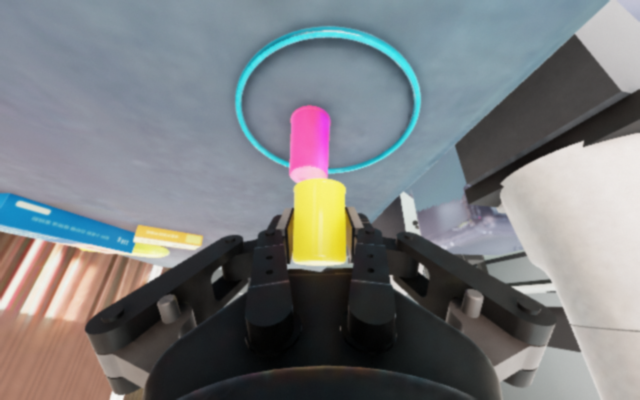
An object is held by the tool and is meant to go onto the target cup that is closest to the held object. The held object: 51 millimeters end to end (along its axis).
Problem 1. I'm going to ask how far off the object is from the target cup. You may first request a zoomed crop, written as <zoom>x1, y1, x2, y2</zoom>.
<zoom>250, 150, 400, 300</zoom>
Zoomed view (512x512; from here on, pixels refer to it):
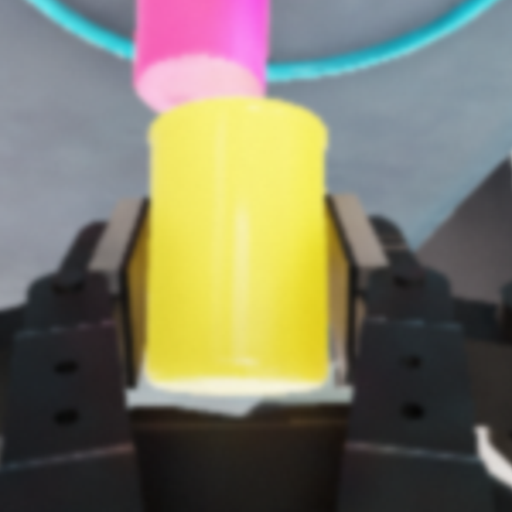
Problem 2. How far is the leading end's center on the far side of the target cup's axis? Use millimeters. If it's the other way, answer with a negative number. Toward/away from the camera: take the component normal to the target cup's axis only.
+1
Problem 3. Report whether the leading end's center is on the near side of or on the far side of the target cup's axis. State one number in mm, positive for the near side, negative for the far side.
-1
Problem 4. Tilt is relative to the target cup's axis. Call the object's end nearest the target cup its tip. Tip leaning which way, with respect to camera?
Toward the camera.
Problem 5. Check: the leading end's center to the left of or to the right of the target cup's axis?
right
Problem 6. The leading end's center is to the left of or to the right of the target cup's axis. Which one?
right
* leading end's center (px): (237, 136)
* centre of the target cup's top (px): (199, 93)
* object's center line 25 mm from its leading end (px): (237, 250)
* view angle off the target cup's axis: 59.1°
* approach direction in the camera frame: [0.01, -0.91, 0.42]
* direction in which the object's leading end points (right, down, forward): [0.00, -0.93, 0.36]
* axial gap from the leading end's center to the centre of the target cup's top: 9 mm
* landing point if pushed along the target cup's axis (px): (238, 97)
